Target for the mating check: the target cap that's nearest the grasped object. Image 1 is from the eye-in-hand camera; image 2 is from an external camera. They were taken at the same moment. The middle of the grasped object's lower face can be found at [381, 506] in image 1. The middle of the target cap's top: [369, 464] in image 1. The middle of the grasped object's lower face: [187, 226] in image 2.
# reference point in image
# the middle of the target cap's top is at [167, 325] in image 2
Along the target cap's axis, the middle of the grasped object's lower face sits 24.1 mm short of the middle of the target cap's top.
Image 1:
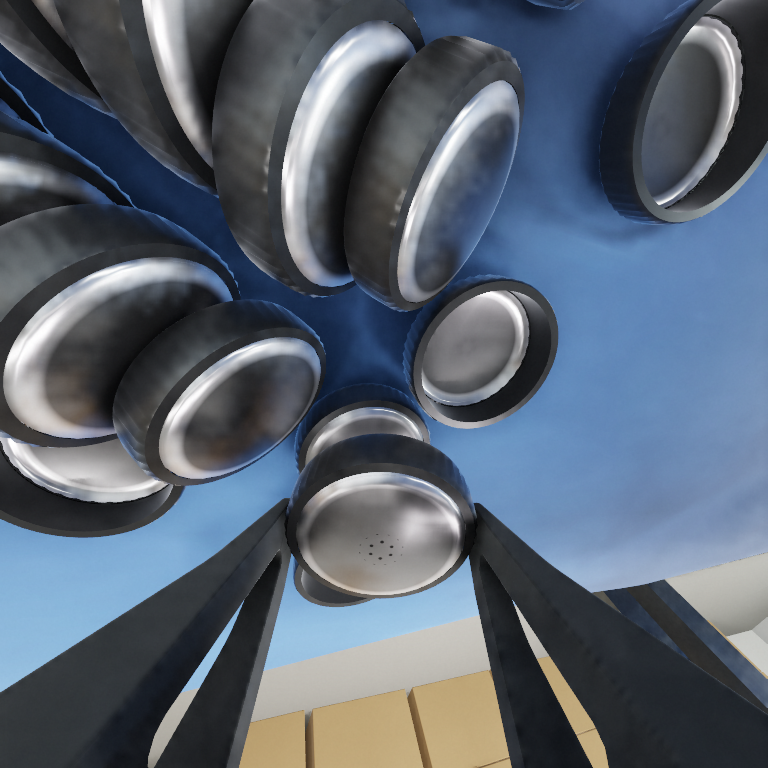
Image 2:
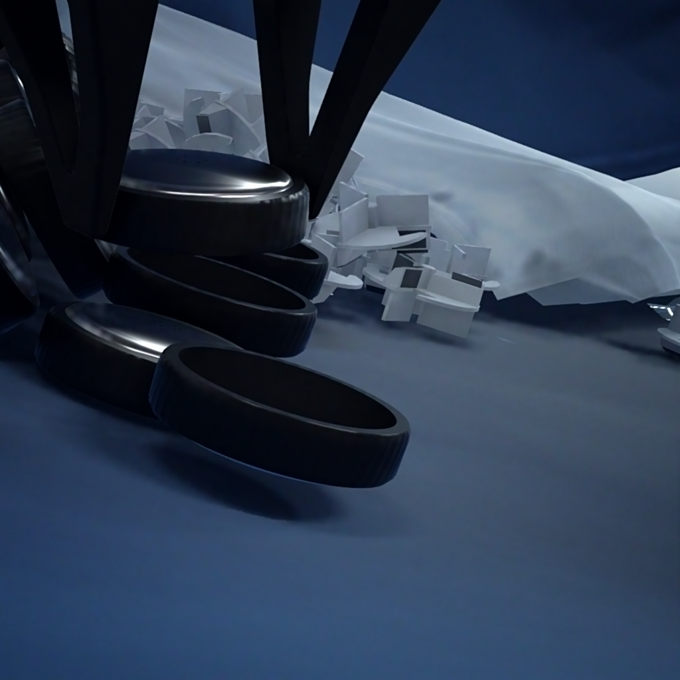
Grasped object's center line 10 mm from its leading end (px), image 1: [381, 531]
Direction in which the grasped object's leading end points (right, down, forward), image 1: [-0.01, -0.40, 0.92]
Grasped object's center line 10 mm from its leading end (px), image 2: [190, 185]
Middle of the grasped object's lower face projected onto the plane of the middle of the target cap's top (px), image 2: [157, 320]
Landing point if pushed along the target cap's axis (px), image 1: [366, 458]
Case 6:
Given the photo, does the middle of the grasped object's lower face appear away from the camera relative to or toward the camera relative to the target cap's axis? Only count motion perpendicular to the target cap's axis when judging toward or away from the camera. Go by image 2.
Away
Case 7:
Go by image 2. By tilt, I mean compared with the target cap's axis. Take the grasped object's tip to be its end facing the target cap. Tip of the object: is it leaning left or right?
Right.
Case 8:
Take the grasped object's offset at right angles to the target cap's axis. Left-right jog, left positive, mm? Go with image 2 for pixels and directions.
-2.5 mm
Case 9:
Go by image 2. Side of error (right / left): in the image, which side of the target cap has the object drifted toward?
Left
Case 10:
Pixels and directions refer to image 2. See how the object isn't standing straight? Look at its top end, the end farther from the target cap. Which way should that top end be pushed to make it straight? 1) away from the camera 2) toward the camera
1
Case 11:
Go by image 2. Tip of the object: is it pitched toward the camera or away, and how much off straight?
Away, 6°
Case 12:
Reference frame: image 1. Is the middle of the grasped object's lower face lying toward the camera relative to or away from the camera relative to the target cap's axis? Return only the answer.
Toward
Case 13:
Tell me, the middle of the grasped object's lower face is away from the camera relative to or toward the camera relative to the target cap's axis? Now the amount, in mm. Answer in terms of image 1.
3.2 mm toward
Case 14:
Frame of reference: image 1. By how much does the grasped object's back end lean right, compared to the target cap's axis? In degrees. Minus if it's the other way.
-13
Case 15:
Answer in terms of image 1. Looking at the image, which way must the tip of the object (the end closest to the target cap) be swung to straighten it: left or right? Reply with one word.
left
